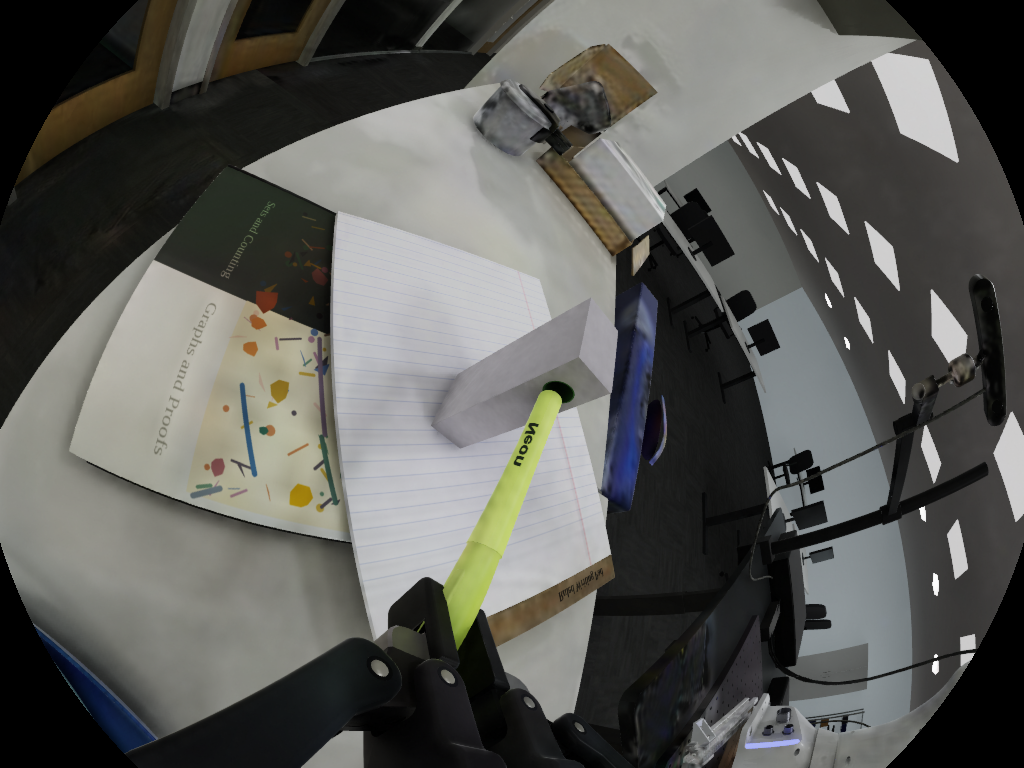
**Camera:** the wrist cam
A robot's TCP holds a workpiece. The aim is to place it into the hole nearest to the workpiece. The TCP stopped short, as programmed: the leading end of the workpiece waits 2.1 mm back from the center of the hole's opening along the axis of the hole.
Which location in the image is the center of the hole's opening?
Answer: [558, 392]
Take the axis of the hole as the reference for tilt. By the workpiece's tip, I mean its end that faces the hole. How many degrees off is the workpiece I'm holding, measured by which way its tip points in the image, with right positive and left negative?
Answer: 6°
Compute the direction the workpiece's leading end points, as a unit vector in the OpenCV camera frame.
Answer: [0.37, -0.66, 0.65]
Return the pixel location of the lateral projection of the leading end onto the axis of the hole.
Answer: [557, 395]
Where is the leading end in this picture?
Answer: [551, 396]
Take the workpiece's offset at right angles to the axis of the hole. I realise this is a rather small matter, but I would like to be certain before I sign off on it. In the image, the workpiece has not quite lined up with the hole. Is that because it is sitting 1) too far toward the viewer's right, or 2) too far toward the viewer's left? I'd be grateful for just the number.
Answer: 2
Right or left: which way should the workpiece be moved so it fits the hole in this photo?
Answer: right
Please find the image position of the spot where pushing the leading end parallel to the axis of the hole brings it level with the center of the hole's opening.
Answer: [552, 393]
